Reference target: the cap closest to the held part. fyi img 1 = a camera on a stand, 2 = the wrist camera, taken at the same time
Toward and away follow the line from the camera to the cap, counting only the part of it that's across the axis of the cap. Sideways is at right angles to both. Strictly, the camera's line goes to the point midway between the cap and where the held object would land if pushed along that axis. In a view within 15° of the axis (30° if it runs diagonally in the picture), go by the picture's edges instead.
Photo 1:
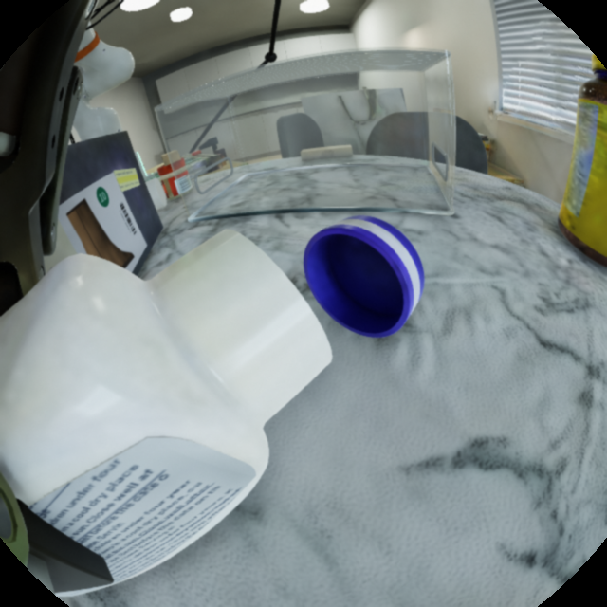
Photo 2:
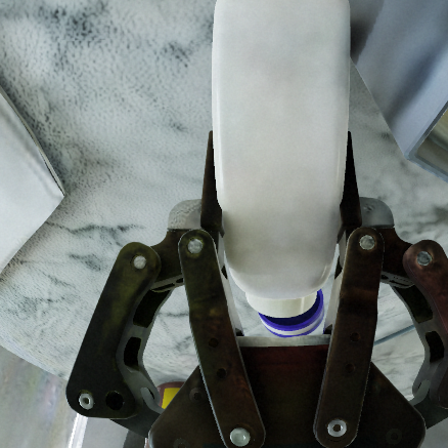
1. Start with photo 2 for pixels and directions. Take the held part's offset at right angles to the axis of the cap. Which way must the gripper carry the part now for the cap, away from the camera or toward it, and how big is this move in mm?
Away from the camera, 15.9 mm.
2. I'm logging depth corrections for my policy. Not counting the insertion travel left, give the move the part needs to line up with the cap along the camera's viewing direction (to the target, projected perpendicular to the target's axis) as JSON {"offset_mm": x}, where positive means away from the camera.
{"offset_mm": 15.9}
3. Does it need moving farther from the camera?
Yes.
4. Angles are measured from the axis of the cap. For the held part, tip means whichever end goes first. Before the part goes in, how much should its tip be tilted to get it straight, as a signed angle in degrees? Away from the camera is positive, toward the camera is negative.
+10°
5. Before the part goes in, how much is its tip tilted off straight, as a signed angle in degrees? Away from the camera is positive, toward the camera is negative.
-10°
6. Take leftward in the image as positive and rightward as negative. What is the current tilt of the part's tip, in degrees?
11°
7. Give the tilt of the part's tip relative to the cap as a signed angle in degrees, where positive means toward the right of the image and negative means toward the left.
-11°
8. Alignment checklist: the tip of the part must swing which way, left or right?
right
